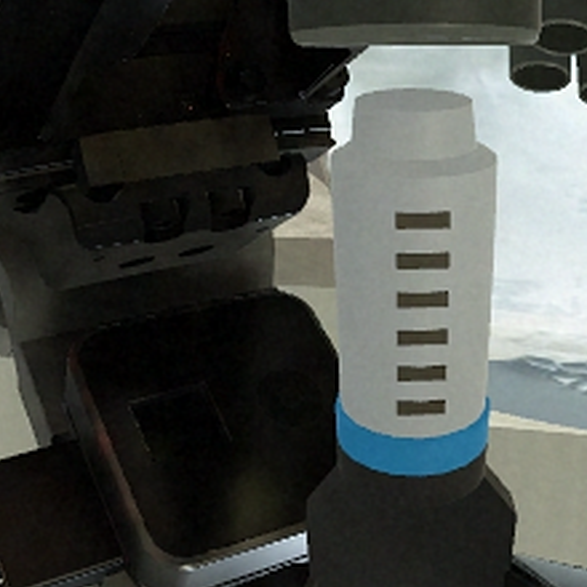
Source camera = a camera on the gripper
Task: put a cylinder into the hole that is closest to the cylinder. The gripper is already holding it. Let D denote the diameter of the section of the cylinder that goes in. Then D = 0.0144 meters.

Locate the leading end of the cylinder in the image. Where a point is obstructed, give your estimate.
(413, 99)

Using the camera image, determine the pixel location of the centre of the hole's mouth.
(415, 40)

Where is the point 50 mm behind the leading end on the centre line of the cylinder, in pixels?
(409, 549)

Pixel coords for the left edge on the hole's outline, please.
(306, 44)

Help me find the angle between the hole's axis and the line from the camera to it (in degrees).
88.2 degrees

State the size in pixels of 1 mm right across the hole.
11.9

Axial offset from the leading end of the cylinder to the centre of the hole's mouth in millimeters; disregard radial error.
5.1 mm

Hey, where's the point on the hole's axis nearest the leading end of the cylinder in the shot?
(417, 98)

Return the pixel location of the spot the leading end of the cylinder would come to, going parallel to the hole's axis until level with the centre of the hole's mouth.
(411, 40)

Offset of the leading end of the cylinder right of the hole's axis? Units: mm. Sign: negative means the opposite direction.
-0.4

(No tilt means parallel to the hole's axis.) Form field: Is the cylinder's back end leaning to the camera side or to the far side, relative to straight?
The back end leans 9.8° to the far side.

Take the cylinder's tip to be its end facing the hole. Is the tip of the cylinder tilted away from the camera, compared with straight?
No

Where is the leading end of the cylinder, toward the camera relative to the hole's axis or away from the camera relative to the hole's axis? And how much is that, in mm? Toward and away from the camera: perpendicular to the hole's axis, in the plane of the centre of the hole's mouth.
Hard to tell from this view: somewhere between 10.0 mm toward and 21.0 mm away. I'd look again from closer, or from another side.
